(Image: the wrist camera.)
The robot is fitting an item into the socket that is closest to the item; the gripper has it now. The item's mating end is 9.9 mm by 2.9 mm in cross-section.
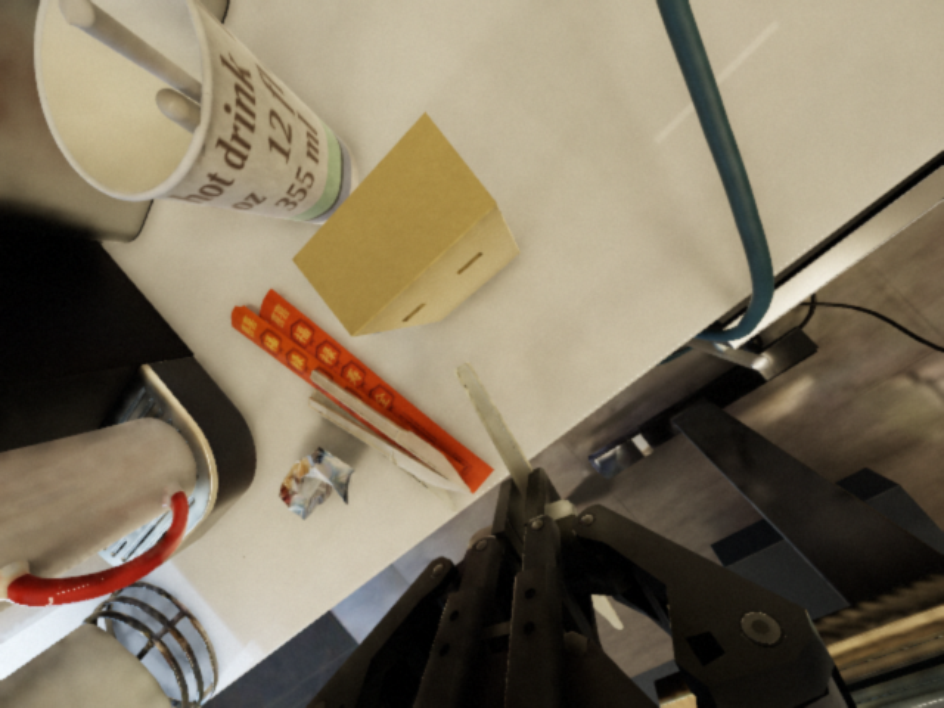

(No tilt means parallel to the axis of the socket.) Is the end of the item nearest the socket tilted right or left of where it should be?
right

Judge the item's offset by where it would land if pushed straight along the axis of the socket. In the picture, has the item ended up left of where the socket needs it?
No
